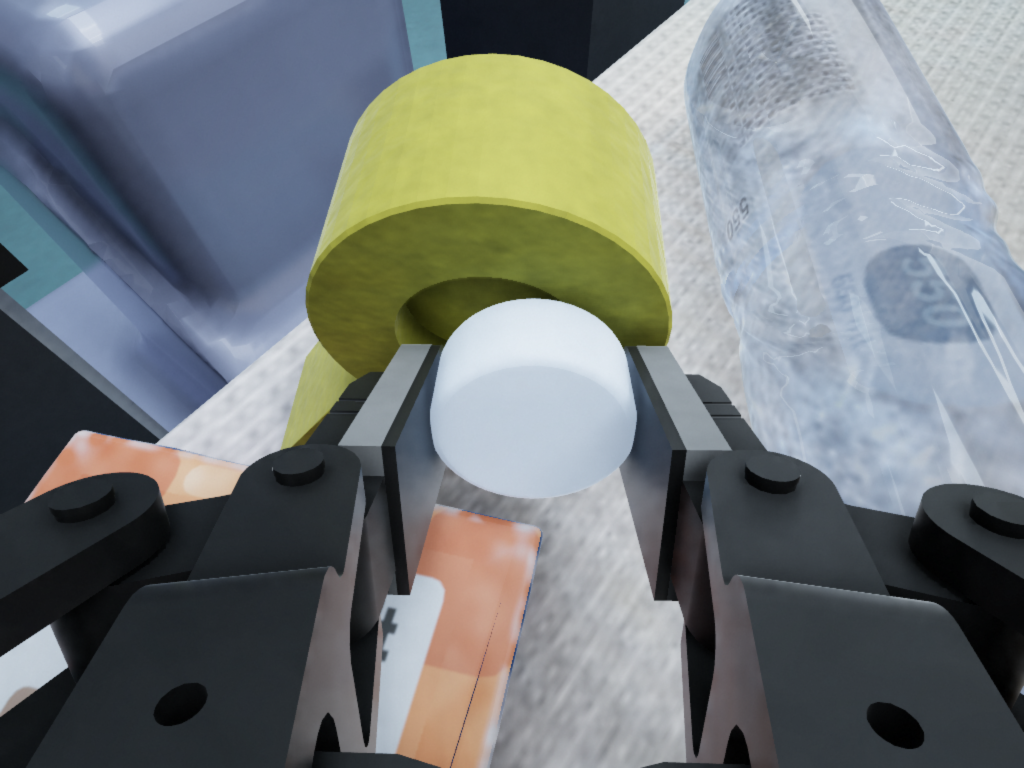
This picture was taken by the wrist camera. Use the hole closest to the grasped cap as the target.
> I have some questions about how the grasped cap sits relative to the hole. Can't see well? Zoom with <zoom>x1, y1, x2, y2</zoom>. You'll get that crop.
<zoom>350, 150, 780, 580</zoom>
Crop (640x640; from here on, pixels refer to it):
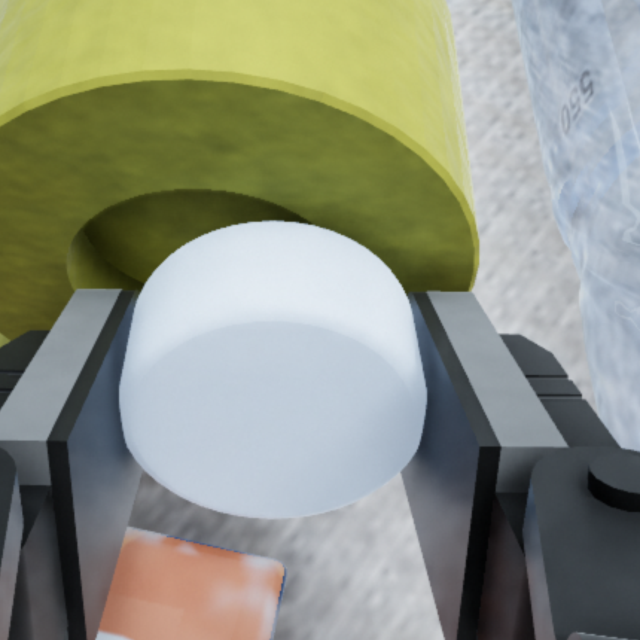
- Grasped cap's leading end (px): [271, 332]
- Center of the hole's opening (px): [206, 282]
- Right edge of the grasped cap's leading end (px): [410, 339]
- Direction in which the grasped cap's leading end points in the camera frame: [0.03, -0.67, 0.74]
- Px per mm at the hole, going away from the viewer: 4.9
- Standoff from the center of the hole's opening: 0.0064 m
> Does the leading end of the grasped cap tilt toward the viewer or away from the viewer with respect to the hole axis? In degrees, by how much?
Away, 17 degrees
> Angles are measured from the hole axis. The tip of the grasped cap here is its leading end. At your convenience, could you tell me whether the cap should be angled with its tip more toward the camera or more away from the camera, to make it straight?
Toward
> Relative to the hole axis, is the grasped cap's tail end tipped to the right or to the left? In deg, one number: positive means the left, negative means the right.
0
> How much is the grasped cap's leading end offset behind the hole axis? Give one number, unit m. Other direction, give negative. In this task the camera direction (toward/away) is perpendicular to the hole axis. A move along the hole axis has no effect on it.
0.0000
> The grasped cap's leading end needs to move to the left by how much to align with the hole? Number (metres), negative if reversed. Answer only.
0.0079
